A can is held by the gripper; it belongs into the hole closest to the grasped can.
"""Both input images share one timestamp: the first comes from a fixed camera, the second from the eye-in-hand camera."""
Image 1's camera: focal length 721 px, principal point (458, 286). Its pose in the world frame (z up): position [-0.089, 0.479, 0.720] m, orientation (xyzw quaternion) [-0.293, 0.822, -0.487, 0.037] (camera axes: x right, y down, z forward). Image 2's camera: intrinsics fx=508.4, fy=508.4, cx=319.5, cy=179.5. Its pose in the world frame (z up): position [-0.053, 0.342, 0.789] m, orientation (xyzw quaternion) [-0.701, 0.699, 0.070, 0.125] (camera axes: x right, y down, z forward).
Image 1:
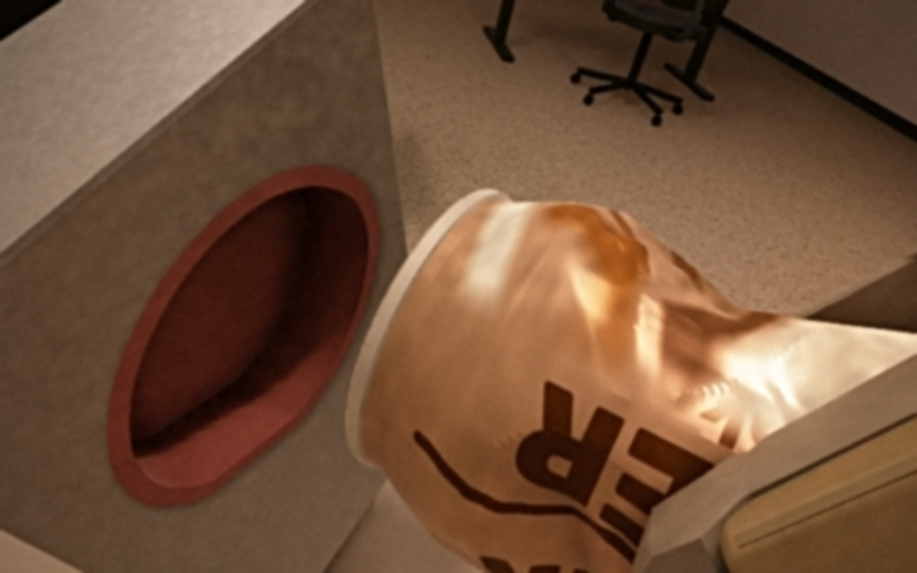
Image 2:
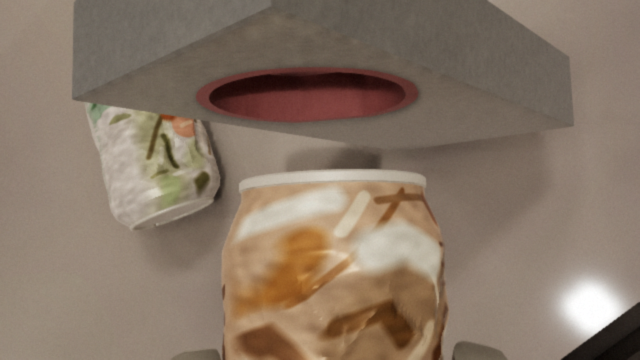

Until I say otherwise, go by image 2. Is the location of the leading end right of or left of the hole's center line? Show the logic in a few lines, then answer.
Leading end at (332, 181), hole at (308, 100)
Gap along the axis ≈ 28.7 mm
Pushed straight in, it lands at (329, 87)
Its miss has a component of 21.5 px right
Scale that way ≈ 3.14 px/mm
Offset = 21.5 / 3.14 = 6.8 mm
Answer: Right
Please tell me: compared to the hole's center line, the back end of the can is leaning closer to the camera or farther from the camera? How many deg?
1 deg closer
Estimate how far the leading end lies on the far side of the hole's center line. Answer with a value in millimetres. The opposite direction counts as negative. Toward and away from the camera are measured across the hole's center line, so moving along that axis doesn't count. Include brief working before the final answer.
Image 2: leading end at (332, 181), hole at (308, 100)
Image 1: leading end at (433, 326), hole at (268, 338)
Let g be the gap along the axis, d the offset away from image 2's camera, and s the offset to the right in image 2
s ≈ 6.9 mm
In image 2 it looks 23.9 mm out along the axis: 0.97 g + 0.24 d = 23.9
In image 1 it looks -17.2 mm across the axis (down is positive): 0.87 d - 0.49 s = -17.2
Solving: g = 28.6 mm, d = -15.9 mm
Answer: -15.9
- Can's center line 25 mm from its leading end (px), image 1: (554, 387)
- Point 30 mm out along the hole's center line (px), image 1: (394, 413)
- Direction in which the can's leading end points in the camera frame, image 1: [-0.86, -0.41, 0.32]
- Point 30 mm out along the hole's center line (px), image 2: (310, 190)
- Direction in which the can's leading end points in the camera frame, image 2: [-0.03, -0.99, 0.11]
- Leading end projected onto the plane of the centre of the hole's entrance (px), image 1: (312, 261)
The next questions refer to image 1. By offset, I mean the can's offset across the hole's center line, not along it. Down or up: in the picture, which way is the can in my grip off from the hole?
up
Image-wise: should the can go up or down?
Down
